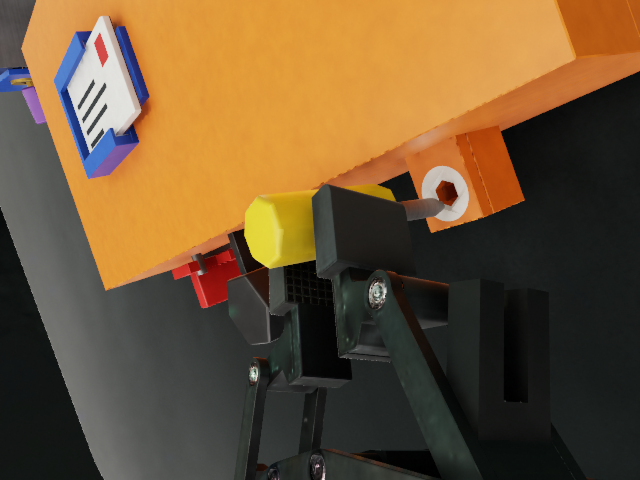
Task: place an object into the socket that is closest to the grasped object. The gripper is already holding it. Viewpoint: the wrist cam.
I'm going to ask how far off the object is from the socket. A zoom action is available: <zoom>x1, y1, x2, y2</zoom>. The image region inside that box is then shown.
<zoom>370, 150, 470, 250</zoom>
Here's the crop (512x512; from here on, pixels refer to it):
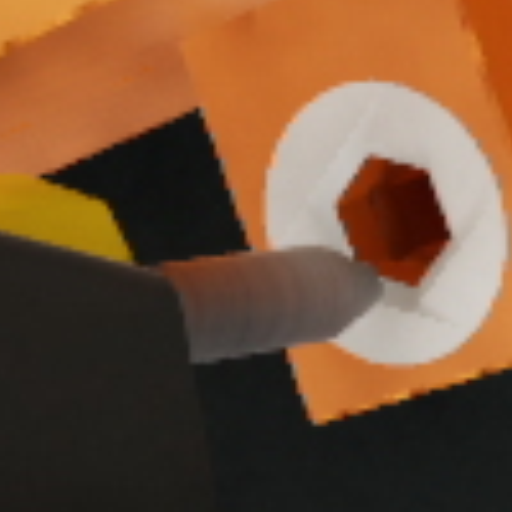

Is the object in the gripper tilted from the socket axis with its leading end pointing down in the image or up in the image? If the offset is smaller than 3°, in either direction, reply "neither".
Down

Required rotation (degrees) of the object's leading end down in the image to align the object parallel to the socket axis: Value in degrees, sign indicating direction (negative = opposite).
-8
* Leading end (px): [367, 285]
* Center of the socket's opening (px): [380, 225]
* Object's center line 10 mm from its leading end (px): [234, 305]
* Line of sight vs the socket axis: 38°
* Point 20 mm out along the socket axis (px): [128, 311]
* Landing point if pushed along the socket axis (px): [391, 277]
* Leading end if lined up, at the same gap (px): [357, 233]
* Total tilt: 8°
